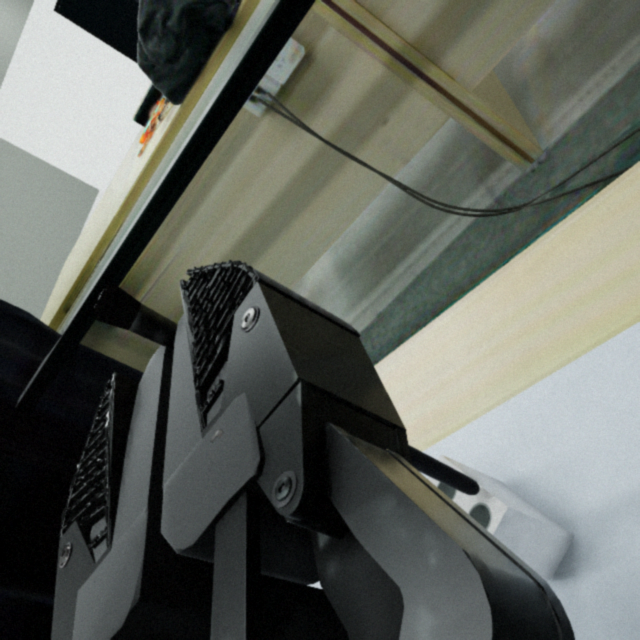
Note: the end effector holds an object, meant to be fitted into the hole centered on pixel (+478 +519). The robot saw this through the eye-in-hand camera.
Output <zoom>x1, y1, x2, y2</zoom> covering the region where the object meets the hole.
<zoom>400, 410, 550, 560</zoom>
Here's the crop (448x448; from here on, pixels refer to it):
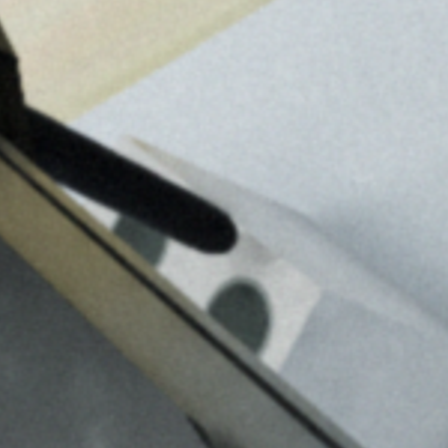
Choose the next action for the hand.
Tilt the object's rear end 3° toward the bottom of the picture, pivoting on its leading end. Shift the object 0.009 m toward the bottom of the picture and 0.003 m toward the viewer. Then slide it straight in.
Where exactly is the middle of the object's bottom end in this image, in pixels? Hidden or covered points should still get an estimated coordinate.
(230, 240)
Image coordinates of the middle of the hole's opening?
(235, 325)
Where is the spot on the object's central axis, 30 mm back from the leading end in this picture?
(59, 153)
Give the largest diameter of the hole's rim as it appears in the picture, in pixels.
87 px
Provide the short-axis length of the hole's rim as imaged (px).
63 px
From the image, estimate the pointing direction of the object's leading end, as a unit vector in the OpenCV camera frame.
[0.77, 0.46, 0.44]
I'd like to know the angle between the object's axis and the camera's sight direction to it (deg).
45°
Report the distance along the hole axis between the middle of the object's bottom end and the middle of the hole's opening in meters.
0.003 m
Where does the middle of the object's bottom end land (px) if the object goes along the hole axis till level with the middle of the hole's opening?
(245, 246)
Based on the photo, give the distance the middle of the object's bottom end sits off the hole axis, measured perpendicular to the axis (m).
0.010 m
